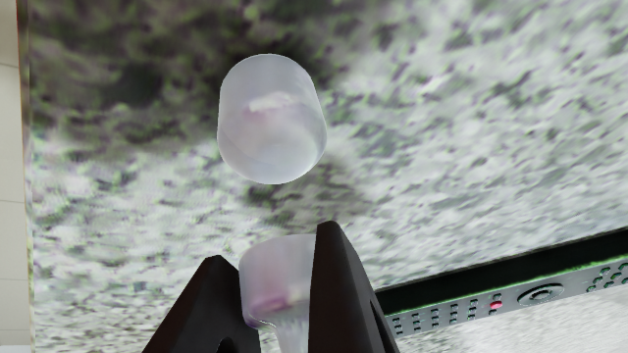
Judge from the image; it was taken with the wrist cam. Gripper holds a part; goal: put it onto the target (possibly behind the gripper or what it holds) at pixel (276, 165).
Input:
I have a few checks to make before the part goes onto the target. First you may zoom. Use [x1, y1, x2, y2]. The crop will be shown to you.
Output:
[130, 33, 450, 353]
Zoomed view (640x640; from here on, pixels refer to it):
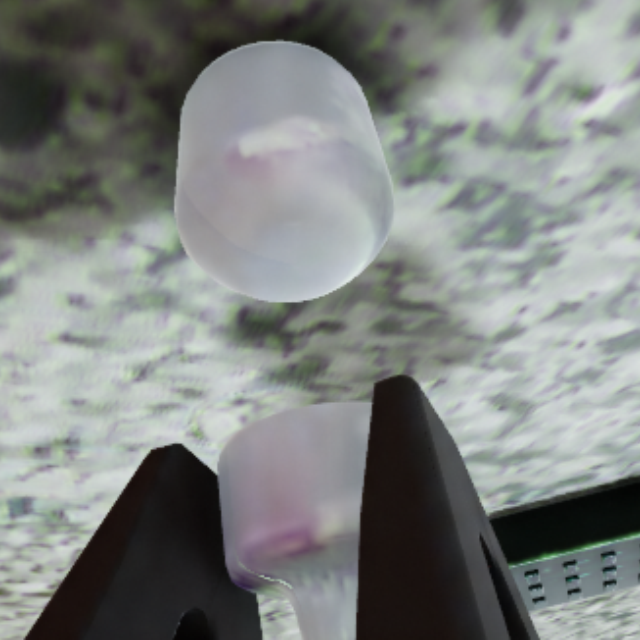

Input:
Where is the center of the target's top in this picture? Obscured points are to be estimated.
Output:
[292, 264]

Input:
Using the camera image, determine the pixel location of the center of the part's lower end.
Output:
[323, 444]

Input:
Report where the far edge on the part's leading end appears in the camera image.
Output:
[327, 480]

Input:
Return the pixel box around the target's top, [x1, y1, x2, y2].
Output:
[225, 217, 357, 306]

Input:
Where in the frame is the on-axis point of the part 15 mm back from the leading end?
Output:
[341, 587]

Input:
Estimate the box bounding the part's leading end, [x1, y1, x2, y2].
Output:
[217, 396, 426, 482]

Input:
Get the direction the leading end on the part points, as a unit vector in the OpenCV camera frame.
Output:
[-0.15, -0.83, 0.54]

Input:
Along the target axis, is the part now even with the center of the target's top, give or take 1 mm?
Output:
No

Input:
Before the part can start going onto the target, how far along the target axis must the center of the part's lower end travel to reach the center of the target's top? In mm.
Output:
25.7 mm

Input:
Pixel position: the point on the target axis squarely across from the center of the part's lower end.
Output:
[313, 442]

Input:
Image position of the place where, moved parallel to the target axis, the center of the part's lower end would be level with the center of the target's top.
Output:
[301, 267]

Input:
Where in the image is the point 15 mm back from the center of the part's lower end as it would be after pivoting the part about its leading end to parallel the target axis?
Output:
[341, 582]

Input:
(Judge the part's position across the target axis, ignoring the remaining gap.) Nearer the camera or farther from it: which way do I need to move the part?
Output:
Nearer the camera.

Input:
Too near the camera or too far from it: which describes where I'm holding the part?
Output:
Too far from it.

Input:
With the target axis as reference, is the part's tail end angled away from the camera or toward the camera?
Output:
Away

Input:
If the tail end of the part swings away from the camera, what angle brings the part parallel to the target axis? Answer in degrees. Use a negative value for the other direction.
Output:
-7

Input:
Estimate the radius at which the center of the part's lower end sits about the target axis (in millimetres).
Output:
1.3 mm
